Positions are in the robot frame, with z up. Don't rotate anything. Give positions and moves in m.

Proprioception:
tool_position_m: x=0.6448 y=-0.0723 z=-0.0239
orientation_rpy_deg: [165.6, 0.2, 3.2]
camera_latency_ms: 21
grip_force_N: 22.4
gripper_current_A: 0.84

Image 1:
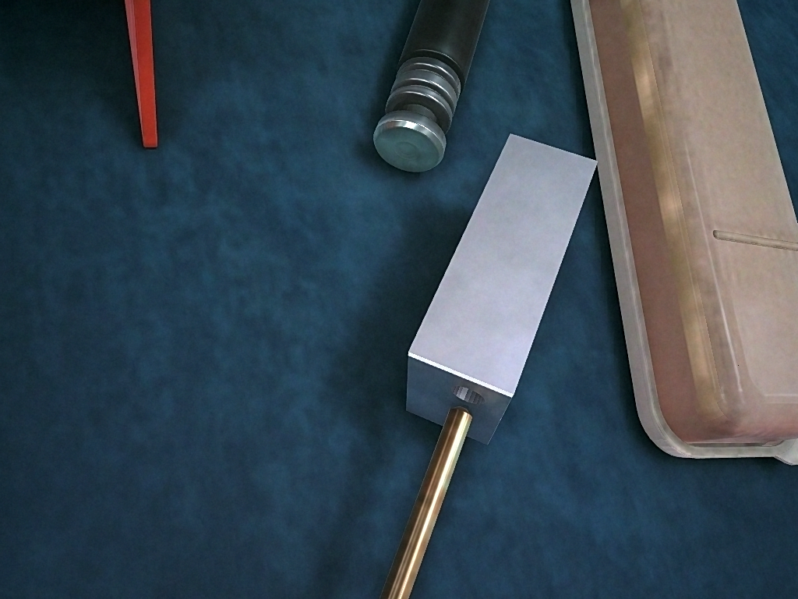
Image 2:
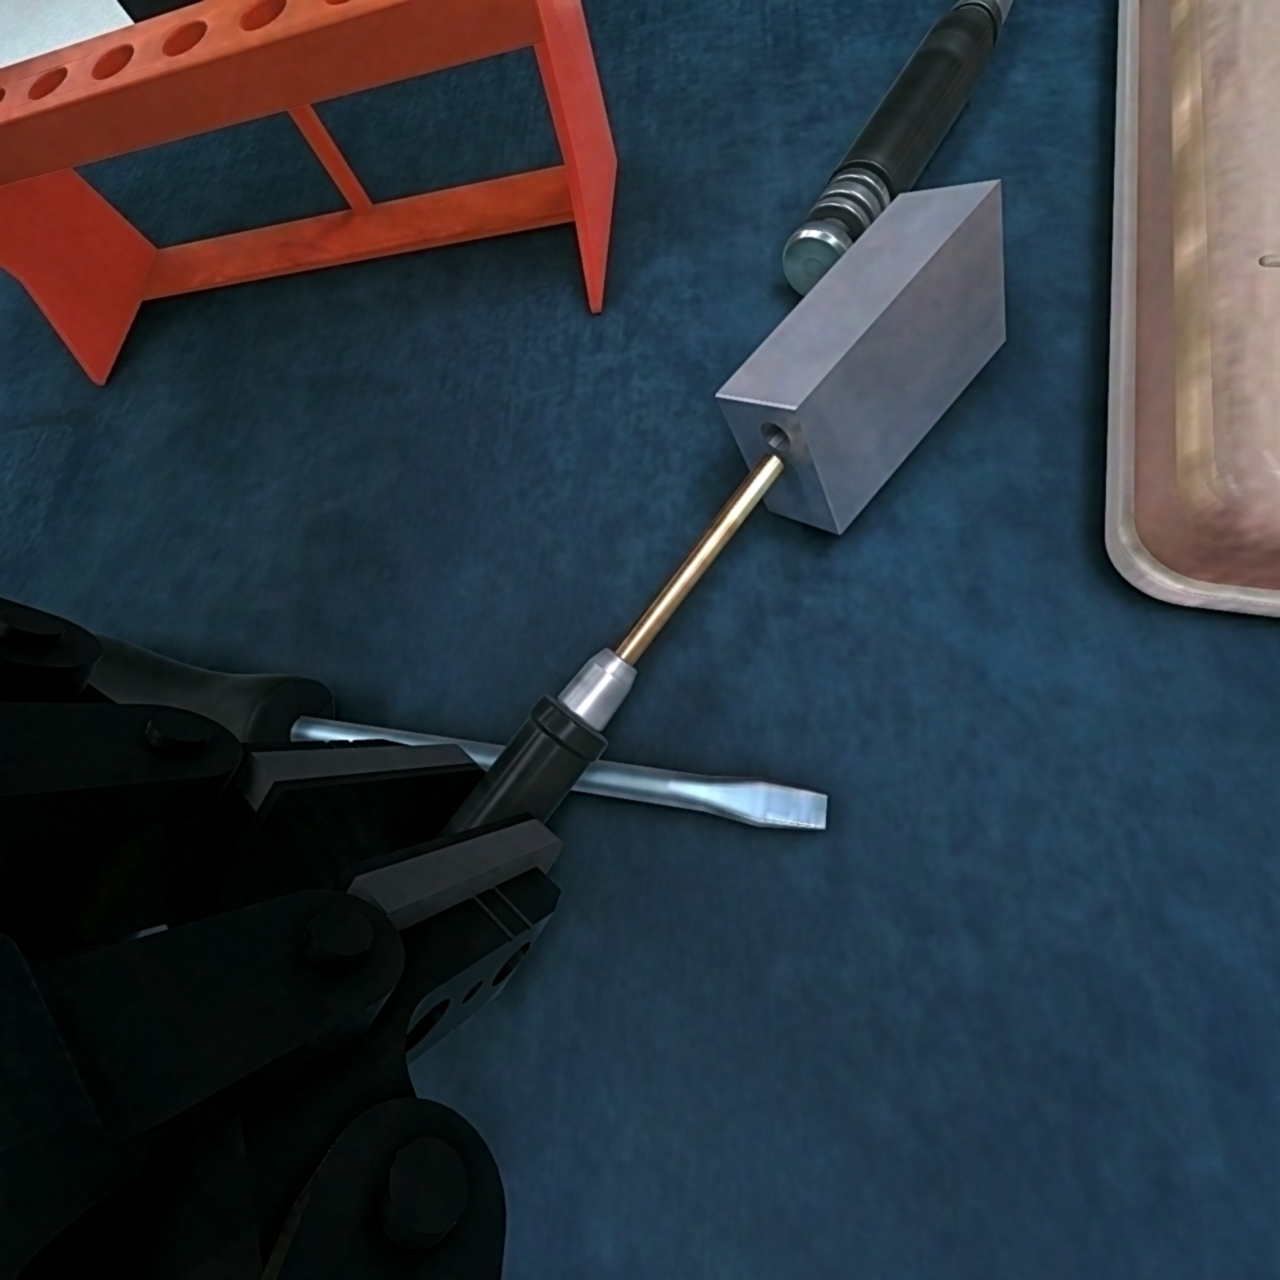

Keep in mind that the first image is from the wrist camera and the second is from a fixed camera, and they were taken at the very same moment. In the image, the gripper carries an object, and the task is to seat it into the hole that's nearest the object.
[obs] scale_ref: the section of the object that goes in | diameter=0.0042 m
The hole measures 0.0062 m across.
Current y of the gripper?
-0.0723
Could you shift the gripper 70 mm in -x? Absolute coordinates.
x=0.5748 y=-0.0723 z=-0.0239
